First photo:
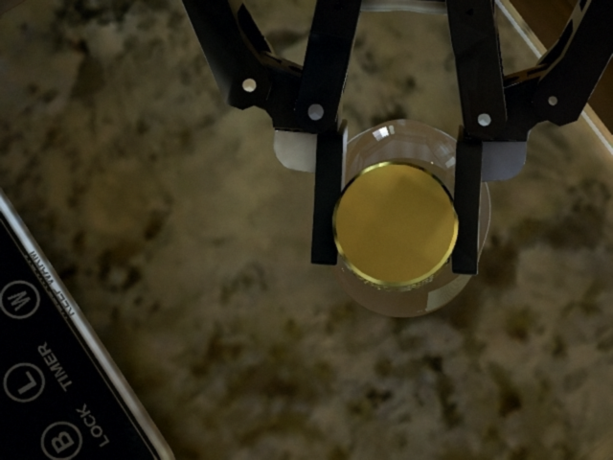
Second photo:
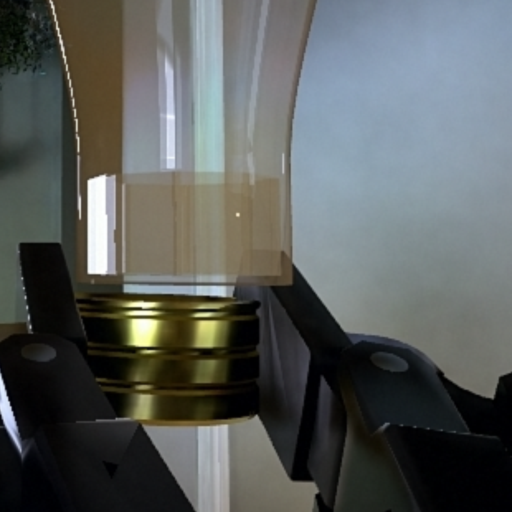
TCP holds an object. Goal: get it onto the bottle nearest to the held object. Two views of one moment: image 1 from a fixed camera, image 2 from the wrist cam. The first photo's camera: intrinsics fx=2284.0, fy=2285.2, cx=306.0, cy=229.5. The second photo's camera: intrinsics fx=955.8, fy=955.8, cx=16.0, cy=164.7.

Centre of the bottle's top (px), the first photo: (403,175)
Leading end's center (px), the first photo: (396,230)
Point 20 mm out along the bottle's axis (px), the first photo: (403,165)
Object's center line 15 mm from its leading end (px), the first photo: (395,224)
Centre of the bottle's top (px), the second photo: (182,282)
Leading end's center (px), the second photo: (155,296)
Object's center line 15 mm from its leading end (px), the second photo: (154,387)
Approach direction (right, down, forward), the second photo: [0.01, -1.00, 0.10]
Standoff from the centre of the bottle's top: 0.28 cm
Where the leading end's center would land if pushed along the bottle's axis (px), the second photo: (155,280)
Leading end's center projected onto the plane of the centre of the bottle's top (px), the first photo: (396,232)

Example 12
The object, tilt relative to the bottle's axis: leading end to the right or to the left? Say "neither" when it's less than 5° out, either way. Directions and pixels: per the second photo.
neither

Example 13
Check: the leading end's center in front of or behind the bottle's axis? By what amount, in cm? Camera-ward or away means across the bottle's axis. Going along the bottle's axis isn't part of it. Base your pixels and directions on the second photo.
Behind, 1.56 cm

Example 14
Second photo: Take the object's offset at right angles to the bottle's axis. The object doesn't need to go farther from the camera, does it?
No, it doesn't.

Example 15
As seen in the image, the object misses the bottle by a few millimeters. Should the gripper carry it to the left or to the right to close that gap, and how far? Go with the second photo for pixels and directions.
To the right, 4.3 mm

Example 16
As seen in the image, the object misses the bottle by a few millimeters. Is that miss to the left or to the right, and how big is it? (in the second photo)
To the left, 4.3 mm
